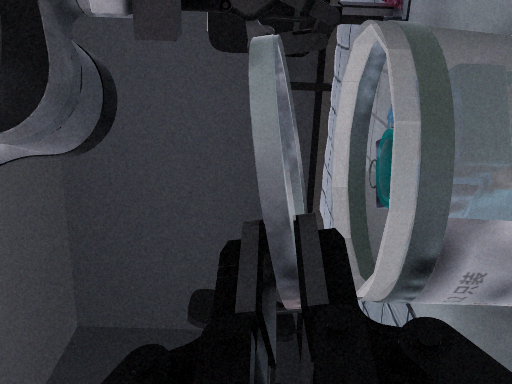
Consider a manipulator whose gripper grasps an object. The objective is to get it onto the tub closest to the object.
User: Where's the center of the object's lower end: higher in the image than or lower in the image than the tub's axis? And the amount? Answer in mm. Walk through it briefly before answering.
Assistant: Leading end at [298, 171], tub at [355, 159]
Gap along the axis ≈ 19.9 mm
Pushed straight on, it lands at [349, 173]
Its miss has a component of 14.0 px toward the bottom of the picture
Scale that way ≈ 2.67 px/mm
Offset = 14.0 / 2.67 = 5.2 mm
Answer: lower, 5.2 mm
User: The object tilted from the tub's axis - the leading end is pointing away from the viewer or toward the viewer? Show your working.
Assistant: If it were straight, the object would be seen about 84° from end-on
It's seen about 93° from end-on
Its back end leans 93 - 84 = 9° away from the viewer, so its leading end points toward the viewer
Answer: toward
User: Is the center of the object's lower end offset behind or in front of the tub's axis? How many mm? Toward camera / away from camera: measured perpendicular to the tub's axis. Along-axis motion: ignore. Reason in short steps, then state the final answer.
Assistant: Leading end at [298, 171], tub at [355, 159]
Gap along the axis ≈ 19.9 mm
Pushed straight on, it lands at [349, 173]
Its miss has a component of 5.5 px away from the viewer
Scale that way ≈ 0.57 px/mm
Offset = 5.5 / 0.57 = 9.6 mm
Answer: behind, 9.6 mm
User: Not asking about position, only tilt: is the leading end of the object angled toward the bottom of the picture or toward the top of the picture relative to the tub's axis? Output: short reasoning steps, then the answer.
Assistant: Leading end at [298, 171]
10 mm back along its center line: [272, 175]
If it were straight, that would be at [272, 170]
The difference has a component of 4.2 px toward the bottom of the picture
At about 2.6 px/mm, that's 4.2 / 2.6 = 1.6 mm
Its back end leans asin(1.6 / 10) = 9° that way, so its leading end points toward the top of the picture
Answer: up
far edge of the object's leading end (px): [302, 167]
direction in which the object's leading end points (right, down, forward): [0.98, -0.12, -0.13]
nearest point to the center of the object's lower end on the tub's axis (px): [301, 157]
